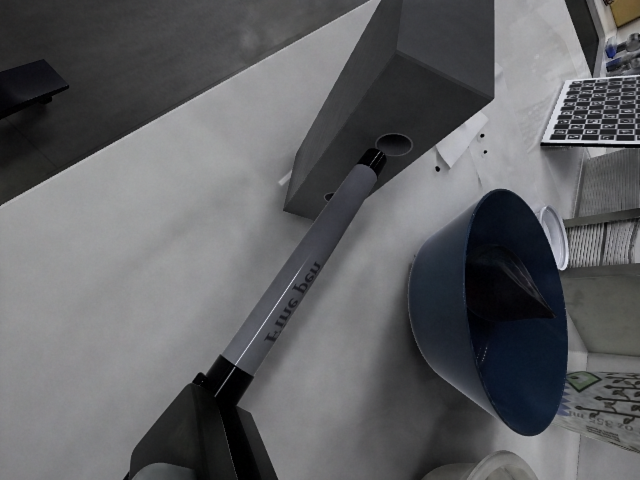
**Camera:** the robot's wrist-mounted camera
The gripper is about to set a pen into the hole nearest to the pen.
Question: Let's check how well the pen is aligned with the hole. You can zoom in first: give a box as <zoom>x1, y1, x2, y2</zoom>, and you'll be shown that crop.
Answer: <zoom>320, 100, 480, 260</zoom>
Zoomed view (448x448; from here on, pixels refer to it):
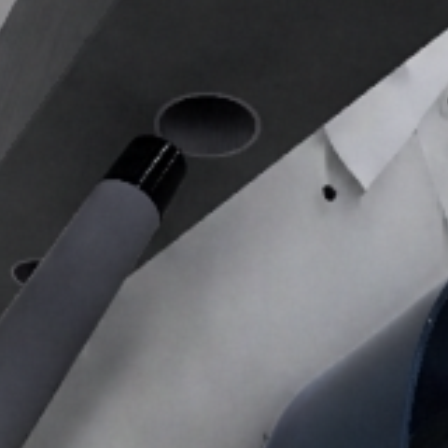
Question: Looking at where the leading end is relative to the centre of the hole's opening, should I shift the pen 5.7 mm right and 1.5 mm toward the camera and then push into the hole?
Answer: Not yet. Tilt the pen's back end 20.8° right and 7.4° away from the camera, pivoting on its leading end. Then make that move, and push it straight in.
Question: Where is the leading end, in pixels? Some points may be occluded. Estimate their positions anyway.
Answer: [159, 157]
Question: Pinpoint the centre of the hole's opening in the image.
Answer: [206, 126]
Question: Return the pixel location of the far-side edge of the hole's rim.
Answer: [202, 154]
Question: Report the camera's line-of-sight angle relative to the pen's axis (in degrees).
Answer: 52.0
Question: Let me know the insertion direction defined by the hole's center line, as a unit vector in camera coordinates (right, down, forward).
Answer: [0.17, -0.93, 0.32]
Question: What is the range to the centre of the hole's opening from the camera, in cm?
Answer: 12.8 cm
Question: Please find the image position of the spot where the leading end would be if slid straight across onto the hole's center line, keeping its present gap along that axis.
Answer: [203, 154]
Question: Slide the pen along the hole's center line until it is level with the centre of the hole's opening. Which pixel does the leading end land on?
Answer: [163, 130]
